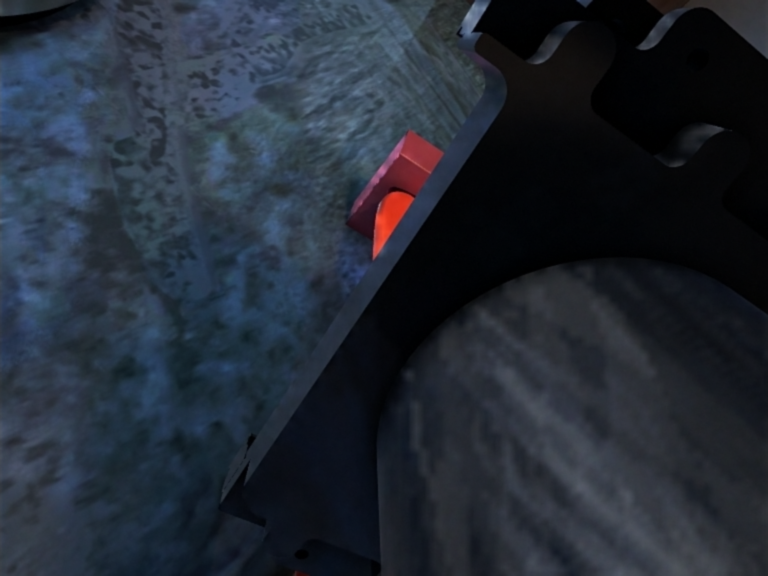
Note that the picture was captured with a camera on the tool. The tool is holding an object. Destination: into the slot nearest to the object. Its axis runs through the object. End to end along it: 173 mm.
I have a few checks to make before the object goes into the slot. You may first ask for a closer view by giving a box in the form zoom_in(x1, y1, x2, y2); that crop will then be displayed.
zoom_in(360, 140, 460, 240)
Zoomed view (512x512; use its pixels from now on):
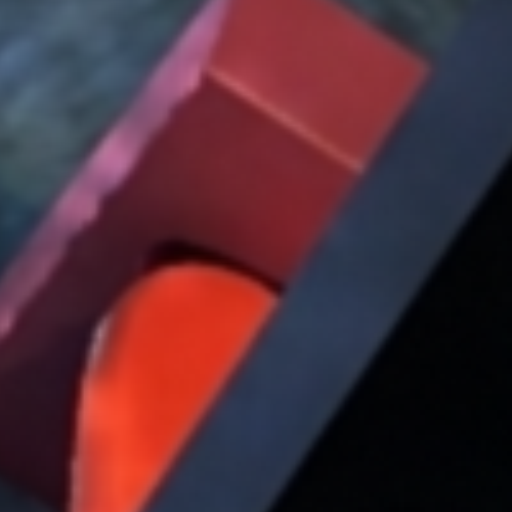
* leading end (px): (240, 301)
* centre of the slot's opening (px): (262, 316)
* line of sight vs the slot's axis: 40°
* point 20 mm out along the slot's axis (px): (214, 466)
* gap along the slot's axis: 1 mm
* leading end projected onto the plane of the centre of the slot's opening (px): (243, 292)

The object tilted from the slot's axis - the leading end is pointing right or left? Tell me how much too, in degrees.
5° left

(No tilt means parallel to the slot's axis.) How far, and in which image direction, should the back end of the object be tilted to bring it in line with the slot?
5° to the left

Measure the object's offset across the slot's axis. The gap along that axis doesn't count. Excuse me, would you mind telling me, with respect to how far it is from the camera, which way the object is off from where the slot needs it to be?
Too near the camera

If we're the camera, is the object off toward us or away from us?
toward us

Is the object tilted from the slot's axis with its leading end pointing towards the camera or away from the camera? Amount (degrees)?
2° away
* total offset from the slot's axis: 3 mm
